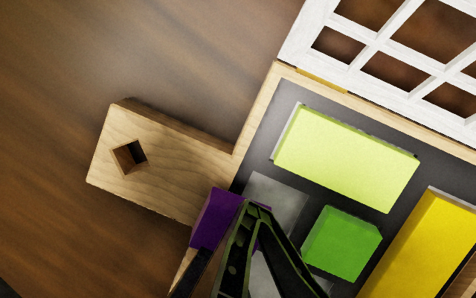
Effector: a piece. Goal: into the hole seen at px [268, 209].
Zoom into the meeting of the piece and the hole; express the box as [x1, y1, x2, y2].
[130, 58, 370, 298]
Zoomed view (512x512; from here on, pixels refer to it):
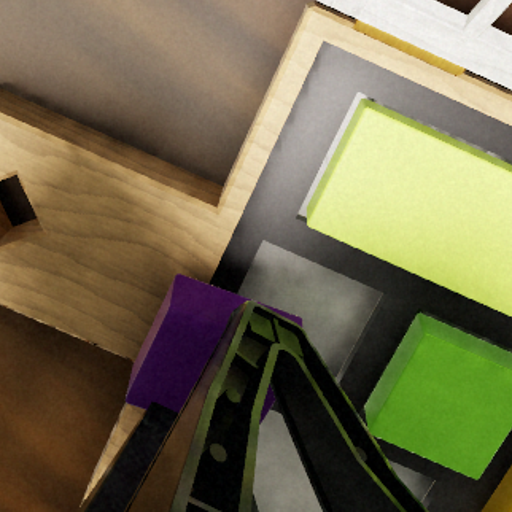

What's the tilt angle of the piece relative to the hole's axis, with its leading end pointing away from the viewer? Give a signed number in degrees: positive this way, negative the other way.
-14.1

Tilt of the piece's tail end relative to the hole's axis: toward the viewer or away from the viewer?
Away

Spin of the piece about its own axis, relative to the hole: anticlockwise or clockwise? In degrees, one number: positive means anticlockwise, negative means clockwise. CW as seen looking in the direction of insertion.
0.3

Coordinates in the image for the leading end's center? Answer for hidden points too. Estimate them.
[215, 341]

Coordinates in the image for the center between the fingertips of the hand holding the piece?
[219, 371]

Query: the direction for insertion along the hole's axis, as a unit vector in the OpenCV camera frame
[0.08, -0.29, 0.95]

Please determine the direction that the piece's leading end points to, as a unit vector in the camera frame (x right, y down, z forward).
[0.06, -0.52, 0.85]

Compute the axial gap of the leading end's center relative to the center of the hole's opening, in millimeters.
14 mm

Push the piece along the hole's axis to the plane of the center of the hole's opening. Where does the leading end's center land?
[221, 312]

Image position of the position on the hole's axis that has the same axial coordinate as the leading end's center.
[296, 353]
